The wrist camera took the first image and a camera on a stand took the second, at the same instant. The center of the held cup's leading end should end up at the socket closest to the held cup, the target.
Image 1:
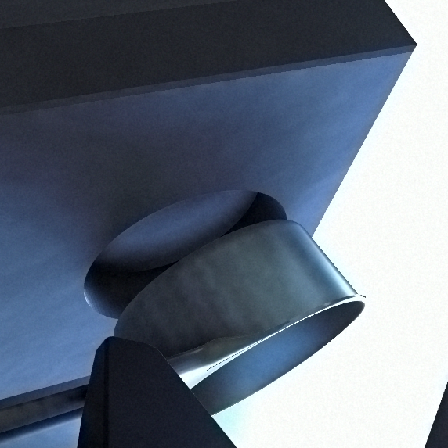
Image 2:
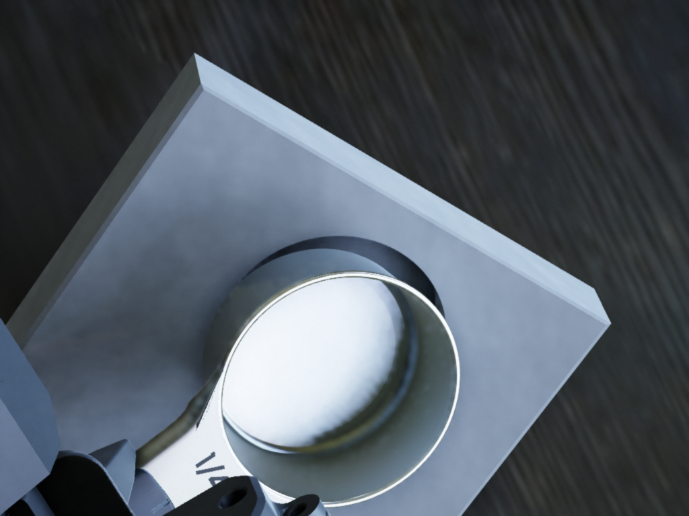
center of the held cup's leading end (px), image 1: (206, 283)
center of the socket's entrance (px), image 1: (187, 261)
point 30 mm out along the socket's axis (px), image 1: (230, 358)
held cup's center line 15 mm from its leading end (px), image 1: (237, 333)
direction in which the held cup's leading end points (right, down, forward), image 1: [-0.48, -0.82, 0.31]
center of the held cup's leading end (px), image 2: (309, 351)
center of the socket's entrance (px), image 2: (331, 340)
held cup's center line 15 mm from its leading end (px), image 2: (327, 375)
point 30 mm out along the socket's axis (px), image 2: (347, 399)
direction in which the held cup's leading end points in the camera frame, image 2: [-0.30, -0.33, 0.89]
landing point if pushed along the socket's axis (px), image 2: (303, 329)
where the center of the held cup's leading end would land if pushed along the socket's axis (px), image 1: (189, 245)
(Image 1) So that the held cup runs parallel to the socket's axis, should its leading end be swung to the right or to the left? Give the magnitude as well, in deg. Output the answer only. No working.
7° right
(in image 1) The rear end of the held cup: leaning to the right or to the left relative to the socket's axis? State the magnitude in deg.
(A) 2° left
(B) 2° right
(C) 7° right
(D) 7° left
C
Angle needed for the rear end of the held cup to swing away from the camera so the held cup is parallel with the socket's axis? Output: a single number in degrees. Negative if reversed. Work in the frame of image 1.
-8
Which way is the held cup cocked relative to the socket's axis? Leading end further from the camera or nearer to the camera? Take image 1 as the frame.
nearer
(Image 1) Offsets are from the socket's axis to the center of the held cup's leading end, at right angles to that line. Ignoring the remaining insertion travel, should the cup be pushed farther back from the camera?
Yes.
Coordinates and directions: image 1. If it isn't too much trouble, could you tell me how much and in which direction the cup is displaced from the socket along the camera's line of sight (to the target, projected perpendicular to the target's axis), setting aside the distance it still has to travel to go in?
7.6 mm toward the camera
